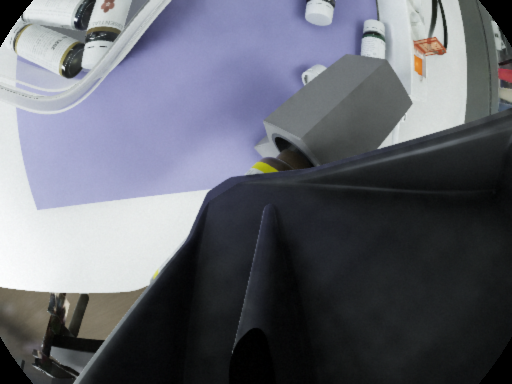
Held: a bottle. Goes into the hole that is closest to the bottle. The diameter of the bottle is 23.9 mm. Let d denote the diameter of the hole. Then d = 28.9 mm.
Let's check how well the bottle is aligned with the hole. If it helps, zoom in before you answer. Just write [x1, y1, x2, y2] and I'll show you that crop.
[260, 110, 380, 230]
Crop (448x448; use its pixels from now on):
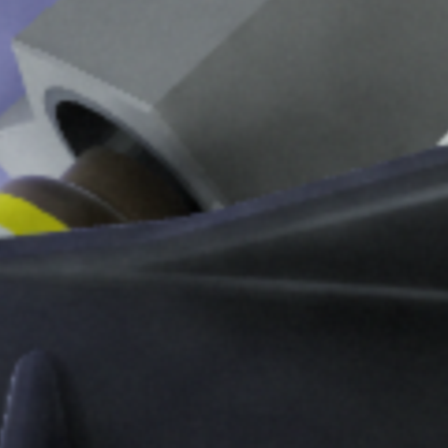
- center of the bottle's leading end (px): [140, 205]
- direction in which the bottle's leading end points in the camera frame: [0.67, -0.72, 0.17]
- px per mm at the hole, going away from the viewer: 2.1
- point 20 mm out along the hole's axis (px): [16, 323]
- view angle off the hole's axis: 76°
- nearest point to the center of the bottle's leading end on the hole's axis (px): [130, 213]

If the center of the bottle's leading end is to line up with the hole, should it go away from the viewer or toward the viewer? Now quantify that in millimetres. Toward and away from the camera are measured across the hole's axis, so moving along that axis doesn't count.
6.4 mm away

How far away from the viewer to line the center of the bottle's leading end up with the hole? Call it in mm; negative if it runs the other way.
6.4

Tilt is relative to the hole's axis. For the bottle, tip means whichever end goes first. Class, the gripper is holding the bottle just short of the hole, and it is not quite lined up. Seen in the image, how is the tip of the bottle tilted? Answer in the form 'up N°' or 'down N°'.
up 4°

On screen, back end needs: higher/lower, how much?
Higher, 4°

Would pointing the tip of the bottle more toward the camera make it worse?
No
